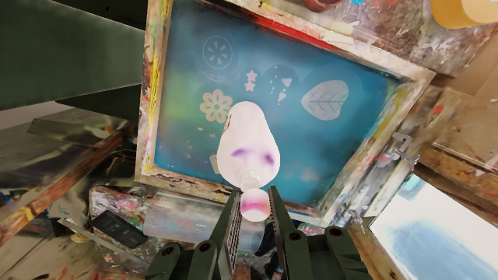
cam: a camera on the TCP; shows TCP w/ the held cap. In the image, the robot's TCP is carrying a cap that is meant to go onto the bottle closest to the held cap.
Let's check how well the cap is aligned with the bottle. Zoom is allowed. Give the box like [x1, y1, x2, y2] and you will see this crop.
[210, 160, 310, 260]
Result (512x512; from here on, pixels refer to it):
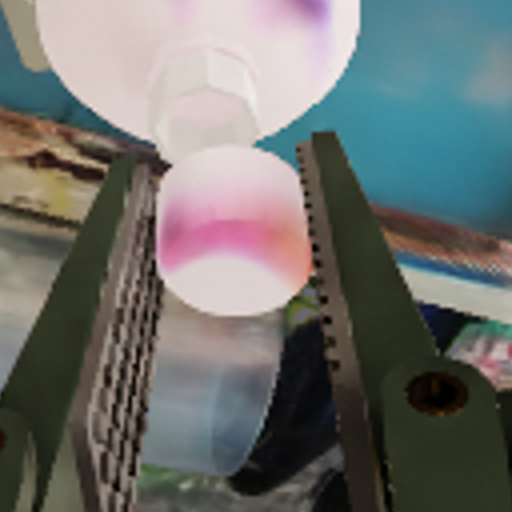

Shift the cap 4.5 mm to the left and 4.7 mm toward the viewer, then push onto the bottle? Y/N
Yes. It's already straight, so go ahead.
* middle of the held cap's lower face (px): (231, 200)
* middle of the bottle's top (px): (204, 130)
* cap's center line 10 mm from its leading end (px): (233, 242)
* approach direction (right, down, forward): [-0.02, -0.41, 0.91]
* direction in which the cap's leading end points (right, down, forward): [-0.01, -0.44, 0.90]
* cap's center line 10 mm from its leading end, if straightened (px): (234, 241)
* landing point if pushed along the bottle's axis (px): (227, 147)
